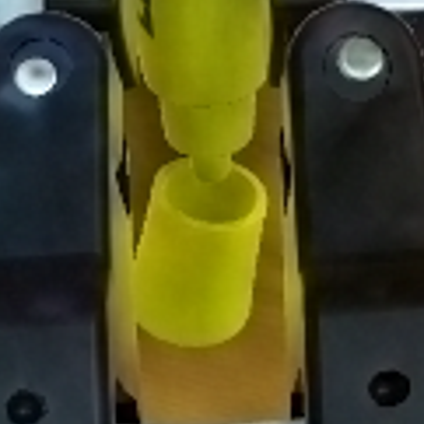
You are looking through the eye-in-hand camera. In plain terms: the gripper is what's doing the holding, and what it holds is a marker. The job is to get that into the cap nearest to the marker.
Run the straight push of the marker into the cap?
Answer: No. Tilt the marker's tail end 11° right, pivoting on its leading end. Then guide it straight in.
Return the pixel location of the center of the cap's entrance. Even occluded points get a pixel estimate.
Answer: (210,191)
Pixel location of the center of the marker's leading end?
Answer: (212,181)
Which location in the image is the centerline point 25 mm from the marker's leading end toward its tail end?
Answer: (203,33)
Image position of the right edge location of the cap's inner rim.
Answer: (257,200)
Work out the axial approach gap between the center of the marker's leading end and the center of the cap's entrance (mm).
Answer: 0.4 mm
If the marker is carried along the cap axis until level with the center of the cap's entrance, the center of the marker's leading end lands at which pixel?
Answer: (211,183)
